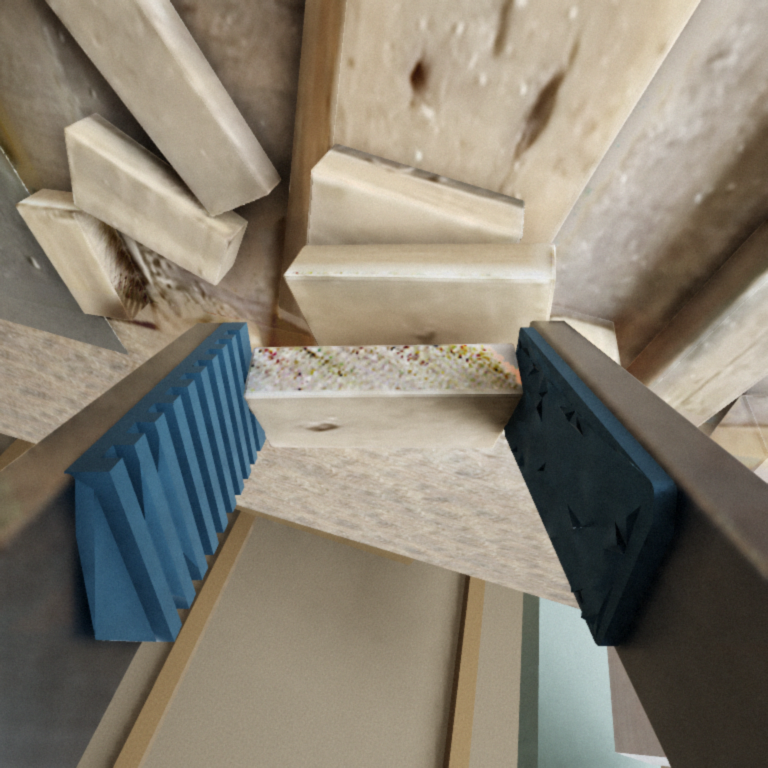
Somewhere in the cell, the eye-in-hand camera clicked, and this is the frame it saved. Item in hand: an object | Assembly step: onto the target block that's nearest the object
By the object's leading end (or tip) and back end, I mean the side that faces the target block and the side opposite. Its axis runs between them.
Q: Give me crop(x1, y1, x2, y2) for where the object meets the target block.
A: crop(210, 130, 680, 600)
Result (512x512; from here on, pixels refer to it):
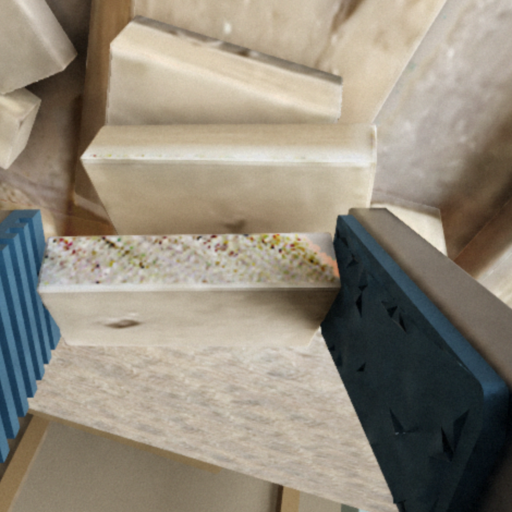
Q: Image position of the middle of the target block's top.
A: (221, 209)
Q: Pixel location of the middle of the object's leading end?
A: (185, 269)
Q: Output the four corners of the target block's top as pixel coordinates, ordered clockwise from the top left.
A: (78, 158), (378, 155), (363, 259), (114, 246)
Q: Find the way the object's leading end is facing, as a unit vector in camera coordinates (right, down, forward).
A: [0.02, -0.86, 0.50]
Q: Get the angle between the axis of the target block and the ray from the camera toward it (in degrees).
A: 41.4°
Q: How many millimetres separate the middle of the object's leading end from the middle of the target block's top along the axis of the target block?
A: 12.8 mm
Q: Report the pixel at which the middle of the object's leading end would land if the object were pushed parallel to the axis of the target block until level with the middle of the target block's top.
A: (201, 223)
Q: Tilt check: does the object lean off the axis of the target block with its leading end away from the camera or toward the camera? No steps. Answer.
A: Toward
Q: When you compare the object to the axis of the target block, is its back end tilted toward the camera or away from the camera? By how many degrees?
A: Away, 8.1°
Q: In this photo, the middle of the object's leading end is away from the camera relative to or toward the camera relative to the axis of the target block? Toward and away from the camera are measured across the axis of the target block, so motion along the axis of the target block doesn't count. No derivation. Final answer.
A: Away
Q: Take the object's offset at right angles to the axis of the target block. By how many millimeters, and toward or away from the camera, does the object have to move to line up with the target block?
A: 5.1 mm toward the camera.
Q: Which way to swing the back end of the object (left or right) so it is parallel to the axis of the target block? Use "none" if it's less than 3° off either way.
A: Left
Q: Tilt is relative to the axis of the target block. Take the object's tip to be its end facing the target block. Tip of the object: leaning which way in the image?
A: Left
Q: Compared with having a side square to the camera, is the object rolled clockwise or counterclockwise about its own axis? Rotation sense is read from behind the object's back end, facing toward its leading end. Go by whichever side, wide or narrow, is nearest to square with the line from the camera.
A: Counterclockwise
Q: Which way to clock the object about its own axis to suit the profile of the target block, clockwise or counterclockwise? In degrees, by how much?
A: Counterclockwise, 9.9°
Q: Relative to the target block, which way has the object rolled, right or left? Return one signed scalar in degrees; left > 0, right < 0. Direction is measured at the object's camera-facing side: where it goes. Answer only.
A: -9.9
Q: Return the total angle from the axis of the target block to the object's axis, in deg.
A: 16.9°
